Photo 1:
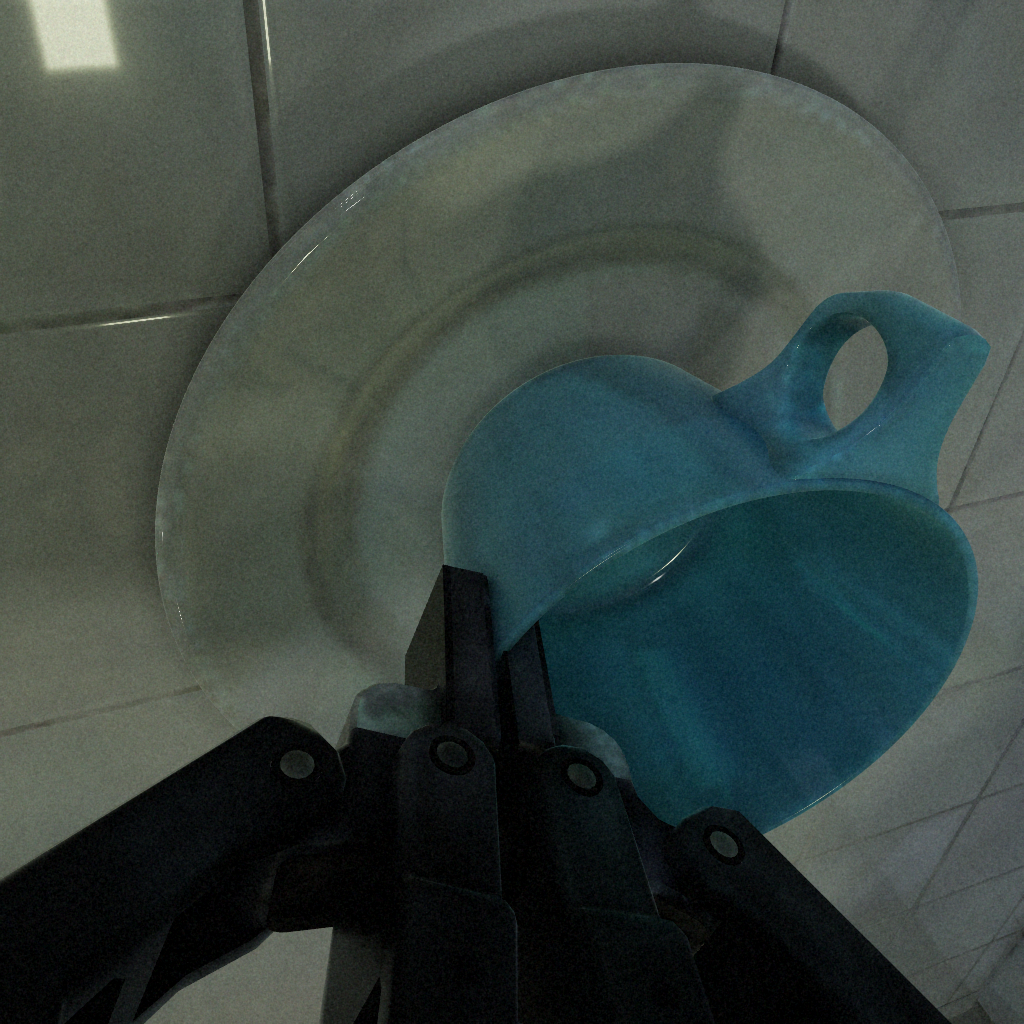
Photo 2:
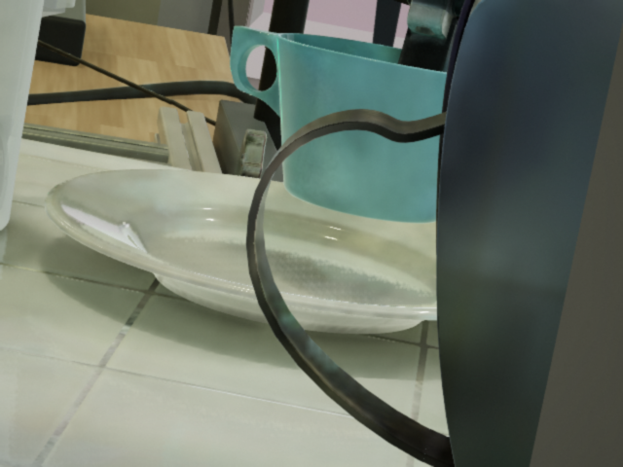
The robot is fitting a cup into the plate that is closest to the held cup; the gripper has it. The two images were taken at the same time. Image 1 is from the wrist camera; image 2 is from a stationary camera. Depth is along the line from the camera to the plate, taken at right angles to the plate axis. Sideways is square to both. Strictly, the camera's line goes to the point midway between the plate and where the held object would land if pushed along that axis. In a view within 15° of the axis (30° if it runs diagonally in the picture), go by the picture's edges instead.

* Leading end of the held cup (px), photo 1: (589, 487)
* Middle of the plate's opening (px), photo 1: (603, 513)
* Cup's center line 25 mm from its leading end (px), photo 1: (634, 558)
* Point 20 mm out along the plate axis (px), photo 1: (639, 564)
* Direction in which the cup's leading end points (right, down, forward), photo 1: [-0.31, -0.59, 0.75]
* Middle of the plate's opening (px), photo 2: (302, 236)
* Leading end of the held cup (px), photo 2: (362, 205)
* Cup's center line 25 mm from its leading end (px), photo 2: (374, 148)
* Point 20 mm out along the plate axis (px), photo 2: (310, 190)
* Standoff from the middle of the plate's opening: 15.1 mm
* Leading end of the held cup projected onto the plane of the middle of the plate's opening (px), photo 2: (356, 240)
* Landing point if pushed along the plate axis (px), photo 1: (562, 449)

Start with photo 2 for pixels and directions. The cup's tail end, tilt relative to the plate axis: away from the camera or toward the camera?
Away

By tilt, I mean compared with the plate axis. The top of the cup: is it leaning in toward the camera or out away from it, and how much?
Out away from the camera, 3 degrees

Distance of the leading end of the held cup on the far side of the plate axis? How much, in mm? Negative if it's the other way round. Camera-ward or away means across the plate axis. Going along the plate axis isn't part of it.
12.4

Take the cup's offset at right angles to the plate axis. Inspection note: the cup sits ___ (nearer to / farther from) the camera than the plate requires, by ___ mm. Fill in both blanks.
Farther from, 12.4 mm

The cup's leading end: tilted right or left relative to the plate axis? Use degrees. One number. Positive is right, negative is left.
-1
